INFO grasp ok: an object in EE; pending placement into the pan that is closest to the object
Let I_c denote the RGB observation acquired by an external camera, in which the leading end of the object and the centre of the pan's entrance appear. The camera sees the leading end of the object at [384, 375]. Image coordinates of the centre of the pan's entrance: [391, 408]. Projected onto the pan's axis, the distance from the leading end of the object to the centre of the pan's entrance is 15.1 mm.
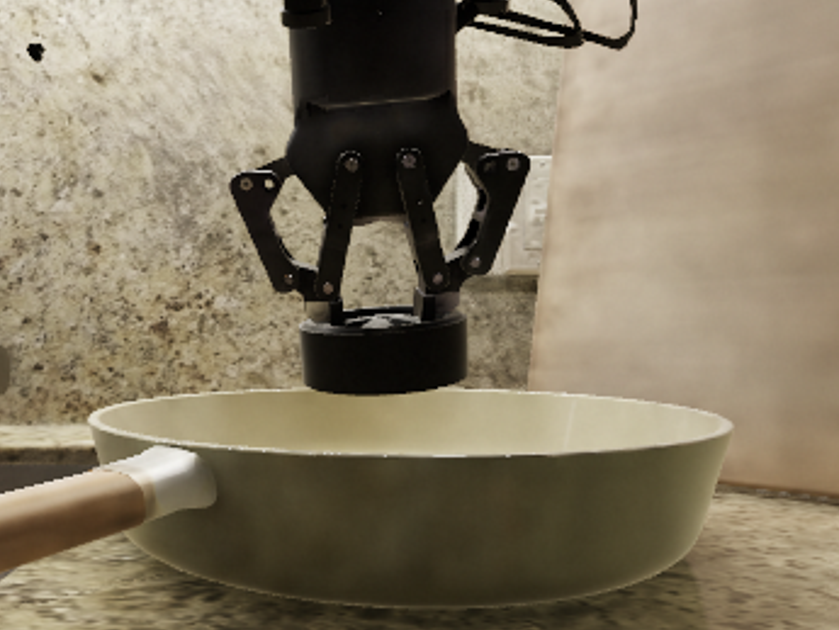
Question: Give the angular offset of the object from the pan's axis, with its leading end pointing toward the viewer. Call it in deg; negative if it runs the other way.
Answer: -10

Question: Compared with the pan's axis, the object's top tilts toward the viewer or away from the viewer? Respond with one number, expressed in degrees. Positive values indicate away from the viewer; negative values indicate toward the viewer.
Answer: -10

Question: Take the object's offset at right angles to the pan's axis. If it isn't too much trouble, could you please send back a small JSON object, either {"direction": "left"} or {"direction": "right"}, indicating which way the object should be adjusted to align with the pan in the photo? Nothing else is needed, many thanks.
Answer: {"direction": "right"}

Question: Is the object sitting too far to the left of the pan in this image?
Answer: Yes

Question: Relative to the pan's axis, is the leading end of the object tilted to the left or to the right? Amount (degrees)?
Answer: Right, 3 degrees

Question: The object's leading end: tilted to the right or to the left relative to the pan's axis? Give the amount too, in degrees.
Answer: Right, 3 degrees

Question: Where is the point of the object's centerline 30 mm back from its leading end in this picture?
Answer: [381, 317]

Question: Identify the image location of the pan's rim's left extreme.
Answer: [118, 405]

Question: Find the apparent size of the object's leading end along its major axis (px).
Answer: 165 px

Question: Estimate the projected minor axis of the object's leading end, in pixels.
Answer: 36 px

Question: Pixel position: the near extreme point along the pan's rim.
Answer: [393, 453]

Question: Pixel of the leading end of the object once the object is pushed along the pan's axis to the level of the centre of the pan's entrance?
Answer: [384, 404]
